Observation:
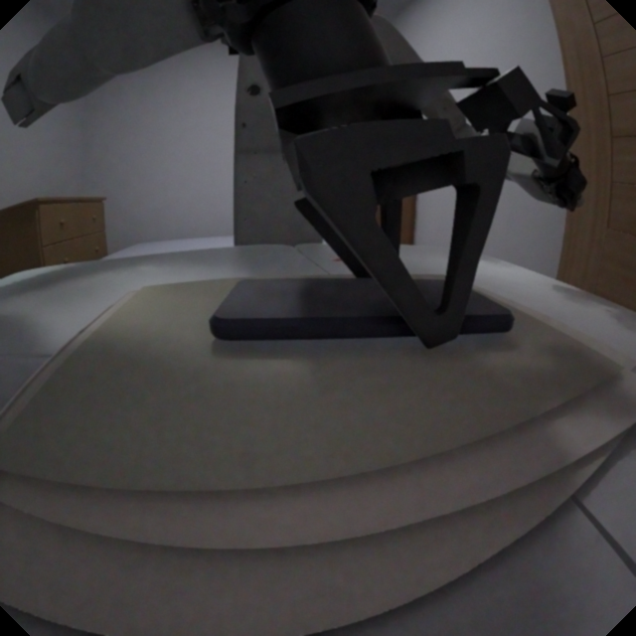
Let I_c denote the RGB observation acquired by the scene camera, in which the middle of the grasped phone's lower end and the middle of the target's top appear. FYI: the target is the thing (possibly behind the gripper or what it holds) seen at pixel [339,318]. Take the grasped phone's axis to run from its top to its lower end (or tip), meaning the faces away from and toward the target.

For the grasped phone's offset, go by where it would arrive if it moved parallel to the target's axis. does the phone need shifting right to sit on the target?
no

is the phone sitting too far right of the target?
yes

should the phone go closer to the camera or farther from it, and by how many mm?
closer to the camera, 4 mm

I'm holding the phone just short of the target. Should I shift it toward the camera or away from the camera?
I should shift it toward the camera.

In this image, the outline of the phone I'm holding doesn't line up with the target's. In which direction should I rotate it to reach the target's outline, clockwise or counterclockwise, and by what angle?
Counterclockwise, 8°.

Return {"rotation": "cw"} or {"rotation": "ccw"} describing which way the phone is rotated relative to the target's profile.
{"rotation": "cw"}
